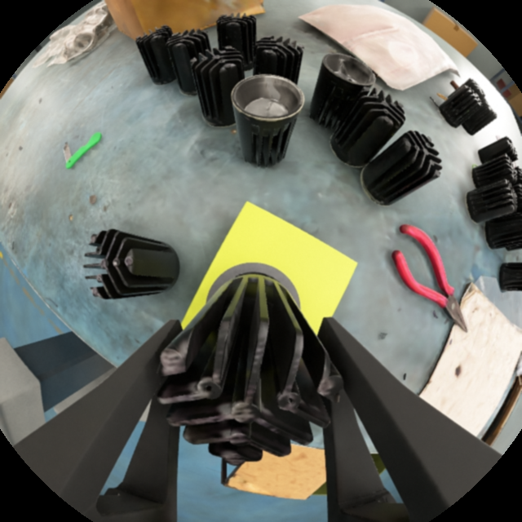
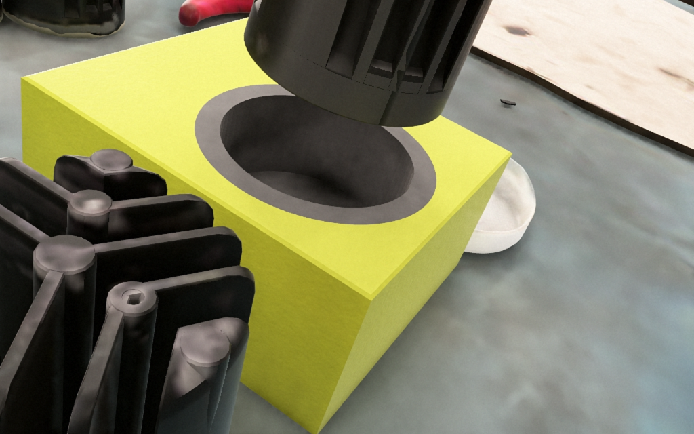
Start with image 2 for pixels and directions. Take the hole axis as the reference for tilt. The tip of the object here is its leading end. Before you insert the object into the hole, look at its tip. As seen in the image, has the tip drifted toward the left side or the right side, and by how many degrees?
The left side, 4 degrees
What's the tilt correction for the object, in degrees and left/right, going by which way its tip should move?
4° right
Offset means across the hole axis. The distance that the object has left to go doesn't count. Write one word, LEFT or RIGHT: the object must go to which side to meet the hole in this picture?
LEFT
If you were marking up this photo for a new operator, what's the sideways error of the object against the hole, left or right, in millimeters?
Right, 0.9 mm
